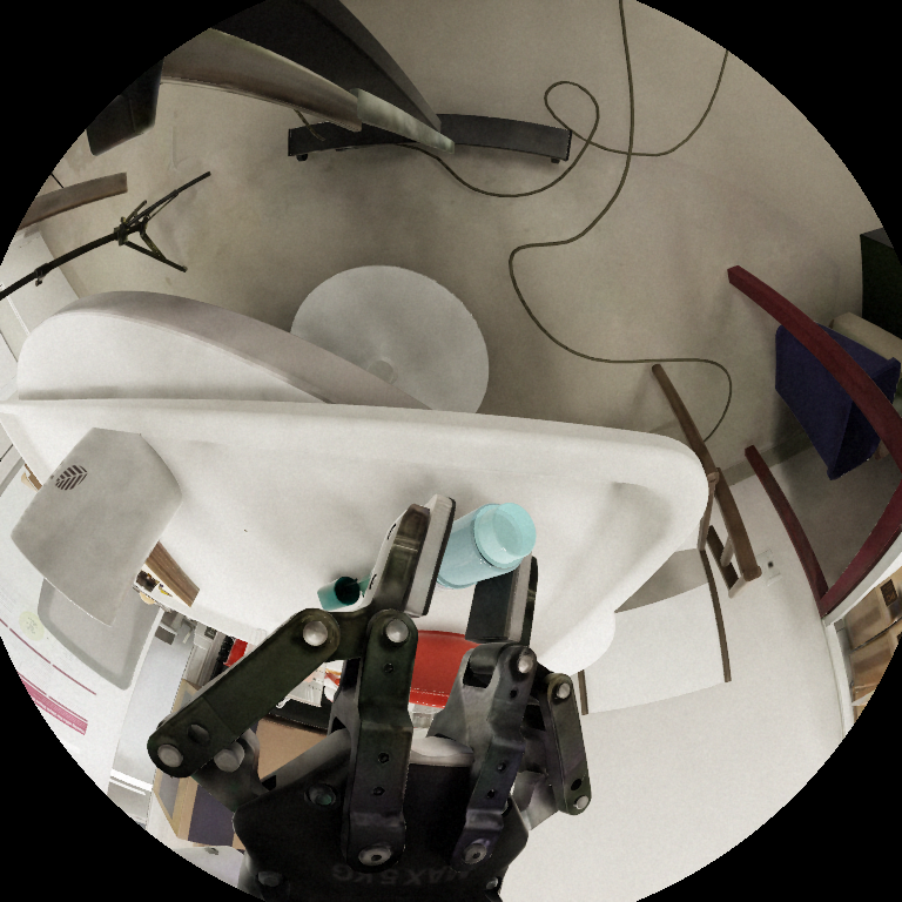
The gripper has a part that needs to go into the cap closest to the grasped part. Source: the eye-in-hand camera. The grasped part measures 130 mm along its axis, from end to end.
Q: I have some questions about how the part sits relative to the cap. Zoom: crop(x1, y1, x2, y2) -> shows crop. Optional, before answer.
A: crop(290, 540, 410, 660)
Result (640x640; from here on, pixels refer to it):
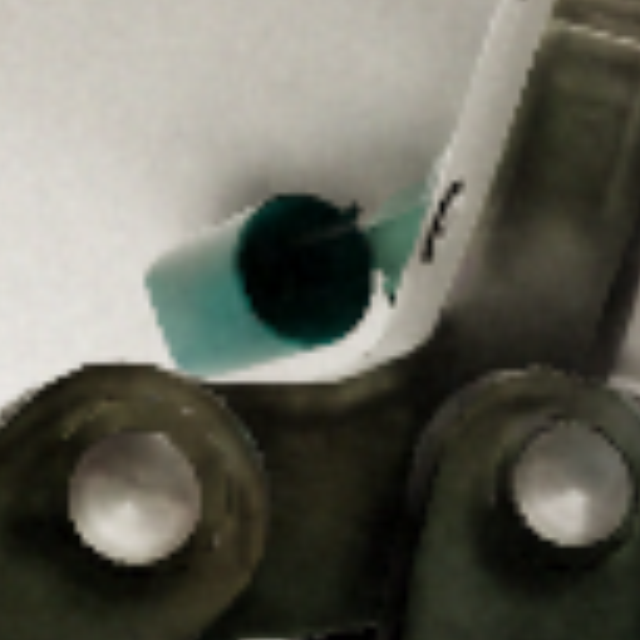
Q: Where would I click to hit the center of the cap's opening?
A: [307, 270]
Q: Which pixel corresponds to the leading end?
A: [425, 256]
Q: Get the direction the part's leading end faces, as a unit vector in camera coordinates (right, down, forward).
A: [-0.50, 0.46, 0.73]
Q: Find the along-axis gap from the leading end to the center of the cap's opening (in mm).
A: 9.9
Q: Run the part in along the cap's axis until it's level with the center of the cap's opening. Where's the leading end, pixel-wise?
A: [382, 272]
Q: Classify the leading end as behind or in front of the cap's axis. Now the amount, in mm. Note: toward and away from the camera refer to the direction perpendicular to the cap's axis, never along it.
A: 9.3 mm behind
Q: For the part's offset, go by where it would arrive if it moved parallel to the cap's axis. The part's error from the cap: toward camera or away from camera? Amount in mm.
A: Away from camera, 9.3 mm.
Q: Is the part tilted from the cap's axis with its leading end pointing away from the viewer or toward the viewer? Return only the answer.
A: Away
